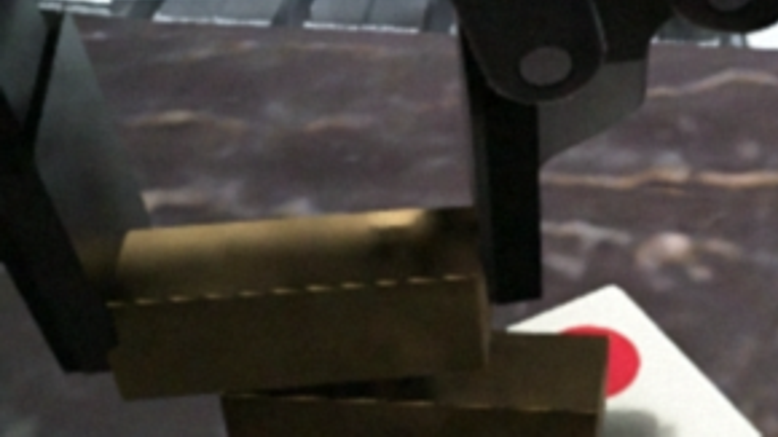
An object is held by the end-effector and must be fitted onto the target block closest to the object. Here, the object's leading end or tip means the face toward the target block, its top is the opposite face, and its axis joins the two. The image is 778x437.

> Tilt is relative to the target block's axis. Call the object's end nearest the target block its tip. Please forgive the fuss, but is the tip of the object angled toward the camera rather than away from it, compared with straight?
Yes
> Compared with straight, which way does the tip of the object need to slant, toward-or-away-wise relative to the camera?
Away from the camera
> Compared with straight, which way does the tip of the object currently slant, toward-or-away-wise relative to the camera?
Toward the camera
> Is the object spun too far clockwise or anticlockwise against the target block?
anticlockwise
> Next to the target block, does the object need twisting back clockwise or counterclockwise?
clockwise
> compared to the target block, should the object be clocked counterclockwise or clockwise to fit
clockwise
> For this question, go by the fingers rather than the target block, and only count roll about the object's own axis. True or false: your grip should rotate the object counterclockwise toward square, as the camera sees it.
True
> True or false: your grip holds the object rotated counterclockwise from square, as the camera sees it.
False
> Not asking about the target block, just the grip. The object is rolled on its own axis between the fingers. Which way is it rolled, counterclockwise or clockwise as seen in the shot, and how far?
Clockwise, 6°
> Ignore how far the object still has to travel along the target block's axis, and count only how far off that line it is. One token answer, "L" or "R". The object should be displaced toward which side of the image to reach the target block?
R
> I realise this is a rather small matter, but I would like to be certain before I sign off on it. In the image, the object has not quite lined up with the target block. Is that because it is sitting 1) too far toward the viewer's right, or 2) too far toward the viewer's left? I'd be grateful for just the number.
2
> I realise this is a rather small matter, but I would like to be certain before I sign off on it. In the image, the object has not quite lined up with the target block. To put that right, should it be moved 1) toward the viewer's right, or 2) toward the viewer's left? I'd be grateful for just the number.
1
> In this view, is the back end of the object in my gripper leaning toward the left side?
Yes
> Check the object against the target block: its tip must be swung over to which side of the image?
Left
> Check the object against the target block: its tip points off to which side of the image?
Right
